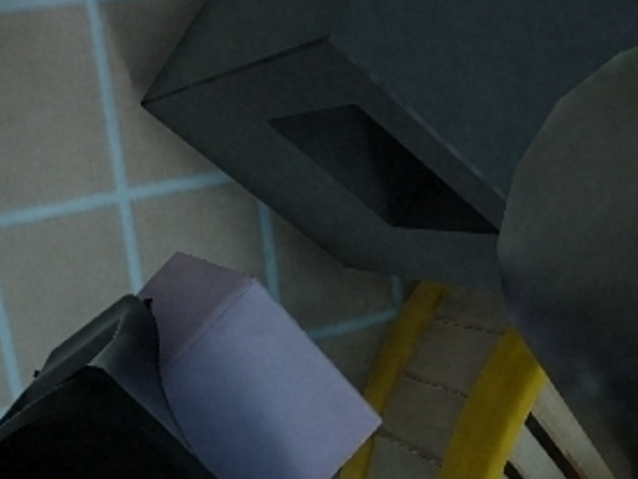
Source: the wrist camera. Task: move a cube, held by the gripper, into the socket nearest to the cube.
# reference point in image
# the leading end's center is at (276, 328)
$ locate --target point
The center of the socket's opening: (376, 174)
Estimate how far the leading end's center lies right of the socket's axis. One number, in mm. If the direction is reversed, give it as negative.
0.2

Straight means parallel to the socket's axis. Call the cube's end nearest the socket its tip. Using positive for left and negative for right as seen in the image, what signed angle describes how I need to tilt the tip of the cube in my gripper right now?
9°

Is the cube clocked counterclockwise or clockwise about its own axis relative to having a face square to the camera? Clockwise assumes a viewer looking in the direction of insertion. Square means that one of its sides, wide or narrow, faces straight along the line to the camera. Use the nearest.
Clockwise

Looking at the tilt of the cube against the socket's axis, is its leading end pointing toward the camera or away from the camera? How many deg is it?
5° away

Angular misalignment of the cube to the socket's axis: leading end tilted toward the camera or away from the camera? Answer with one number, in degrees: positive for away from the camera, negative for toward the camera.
5

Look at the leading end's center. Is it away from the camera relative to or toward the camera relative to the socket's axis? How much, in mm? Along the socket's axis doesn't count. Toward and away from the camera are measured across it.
11.2 mm toward

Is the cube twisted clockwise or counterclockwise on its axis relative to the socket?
Clockwise

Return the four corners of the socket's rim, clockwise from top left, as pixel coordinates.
(263, 120), (355, 103), (505, 235), (392, 227)

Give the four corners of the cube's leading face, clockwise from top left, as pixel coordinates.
(175, 248), (259, 272), (388, 418), (288, 370)

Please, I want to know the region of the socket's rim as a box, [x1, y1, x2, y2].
[263, 103, 505, 235]

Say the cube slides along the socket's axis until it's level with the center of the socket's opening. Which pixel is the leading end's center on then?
(387, 159)
